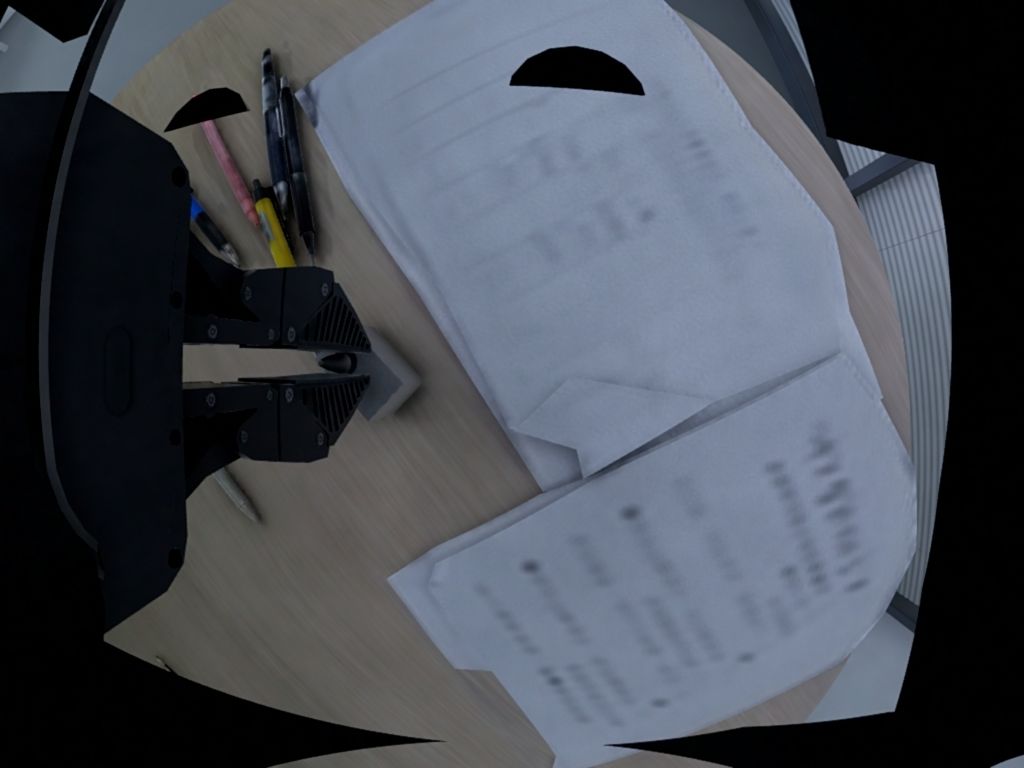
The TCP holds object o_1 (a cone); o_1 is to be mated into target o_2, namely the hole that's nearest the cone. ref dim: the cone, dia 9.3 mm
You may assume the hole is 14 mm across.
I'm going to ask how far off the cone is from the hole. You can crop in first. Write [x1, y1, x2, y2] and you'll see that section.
[300, 320, 400, 420]
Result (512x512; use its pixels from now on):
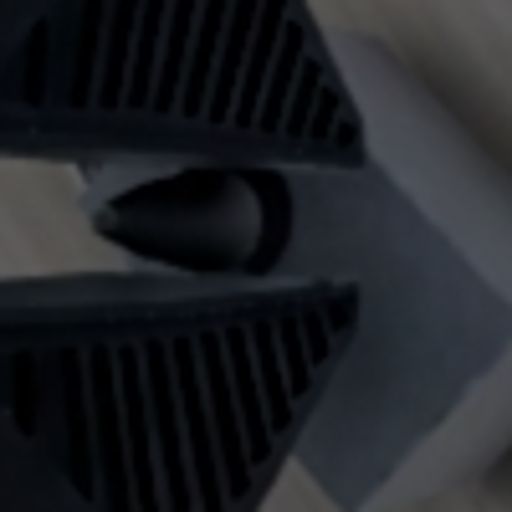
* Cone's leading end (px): (216, 221)
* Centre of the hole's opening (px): (228, 215)
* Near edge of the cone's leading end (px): (260, 222)
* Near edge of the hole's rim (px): (293, 216)
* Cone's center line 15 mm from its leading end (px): (132, 220)
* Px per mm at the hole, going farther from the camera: 9.1
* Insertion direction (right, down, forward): [0.09, -0.04, 1.00]
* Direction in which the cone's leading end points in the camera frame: [0.14, -0.03, 0.99]
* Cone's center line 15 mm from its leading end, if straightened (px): (139, 220)
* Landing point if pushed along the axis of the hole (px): (287, 222)
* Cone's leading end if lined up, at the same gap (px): (154, 214)
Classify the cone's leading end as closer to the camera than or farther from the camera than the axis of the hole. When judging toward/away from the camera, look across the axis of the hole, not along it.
Closer
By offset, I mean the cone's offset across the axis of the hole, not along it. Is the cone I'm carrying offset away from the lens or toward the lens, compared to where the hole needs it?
It's offset toward the lens.
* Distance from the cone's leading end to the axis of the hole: 6.4 mm
